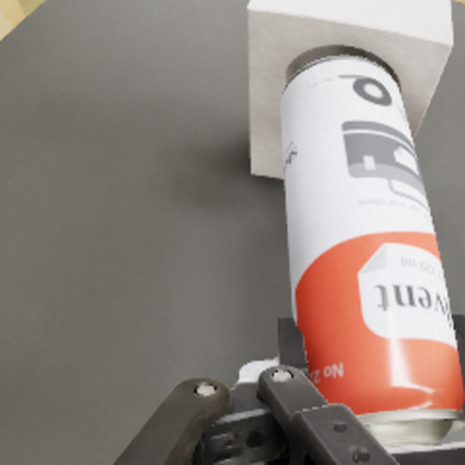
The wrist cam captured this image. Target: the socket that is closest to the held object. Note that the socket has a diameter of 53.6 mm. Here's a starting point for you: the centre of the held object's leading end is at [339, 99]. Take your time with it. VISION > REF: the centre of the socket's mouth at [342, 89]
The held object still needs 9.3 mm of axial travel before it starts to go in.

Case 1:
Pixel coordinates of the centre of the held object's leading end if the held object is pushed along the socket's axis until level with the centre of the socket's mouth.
[341, 85]
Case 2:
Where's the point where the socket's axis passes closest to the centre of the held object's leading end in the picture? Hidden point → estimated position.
[339, 103]
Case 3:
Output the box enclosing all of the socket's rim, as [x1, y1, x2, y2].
[283, 44, 401, 128]
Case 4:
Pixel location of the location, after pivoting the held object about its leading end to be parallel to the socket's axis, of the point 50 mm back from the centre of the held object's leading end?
[324, 191]
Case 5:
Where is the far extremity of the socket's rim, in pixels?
[336, 126]
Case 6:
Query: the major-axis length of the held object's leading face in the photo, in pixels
116 px
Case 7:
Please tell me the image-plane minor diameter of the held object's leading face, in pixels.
82 px
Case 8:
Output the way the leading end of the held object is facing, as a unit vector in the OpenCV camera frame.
[-0.06, -0.91, 0.40]
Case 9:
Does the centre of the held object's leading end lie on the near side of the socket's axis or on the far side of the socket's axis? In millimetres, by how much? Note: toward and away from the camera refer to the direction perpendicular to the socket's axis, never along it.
near side, 2.7 mm
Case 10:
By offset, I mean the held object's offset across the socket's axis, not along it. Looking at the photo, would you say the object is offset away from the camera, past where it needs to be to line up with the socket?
No
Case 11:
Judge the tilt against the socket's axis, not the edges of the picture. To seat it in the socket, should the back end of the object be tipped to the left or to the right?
left
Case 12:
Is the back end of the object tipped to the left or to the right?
right
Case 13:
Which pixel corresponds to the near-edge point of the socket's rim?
[349, 45]
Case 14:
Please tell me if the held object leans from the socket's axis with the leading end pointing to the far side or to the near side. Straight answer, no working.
far side
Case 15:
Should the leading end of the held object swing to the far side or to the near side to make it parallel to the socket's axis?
near side
